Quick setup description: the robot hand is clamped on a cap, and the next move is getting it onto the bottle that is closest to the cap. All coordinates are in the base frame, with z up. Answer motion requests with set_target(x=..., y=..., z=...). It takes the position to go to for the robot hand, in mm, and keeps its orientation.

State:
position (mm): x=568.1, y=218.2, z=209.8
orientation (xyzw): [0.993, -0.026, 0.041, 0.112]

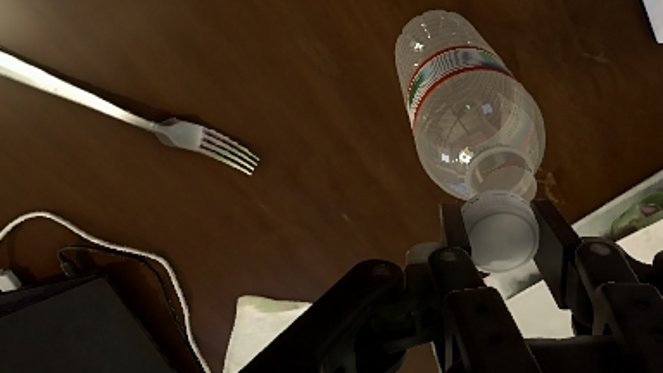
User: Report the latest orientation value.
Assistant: [0.993, -0.026, 0.041, 0.112]
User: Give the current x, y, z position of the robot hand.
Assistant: x=568.1, y=218.2, z=209.8
